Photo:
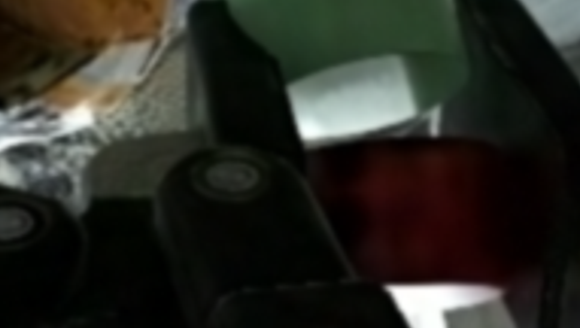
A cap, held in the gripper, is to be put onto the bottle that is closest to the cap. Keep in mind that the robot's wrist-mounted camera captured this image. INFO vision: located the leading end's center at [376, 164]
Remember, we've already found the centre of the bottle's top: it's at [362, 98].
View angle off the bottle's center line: 71°
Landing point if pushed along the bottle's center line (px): [361, 99]

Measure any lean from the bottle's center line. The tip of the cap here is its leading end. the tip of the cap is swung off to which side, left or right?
right

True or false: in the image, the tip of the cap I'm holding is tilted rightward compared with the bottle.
True

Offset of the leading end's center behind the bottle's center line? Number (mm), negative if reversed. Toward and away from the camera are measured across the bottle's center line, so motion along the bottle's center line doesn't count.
0.4

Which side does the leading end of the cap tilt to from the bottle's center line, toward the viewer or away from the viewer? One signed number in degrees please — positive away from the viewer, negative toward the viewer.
-4

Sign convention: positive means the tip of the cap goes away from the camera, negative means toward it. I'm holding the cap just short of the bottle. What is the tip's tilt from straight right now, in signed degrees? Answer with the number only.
-4
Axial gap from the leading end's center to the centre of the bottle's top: 6.8 mm
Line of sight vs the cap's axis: 78°
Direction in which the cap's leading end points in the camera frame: [-0.05, -0.95, 0.32]
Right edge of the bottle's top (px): [472, 73]
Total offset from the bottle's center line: 0.4 mm
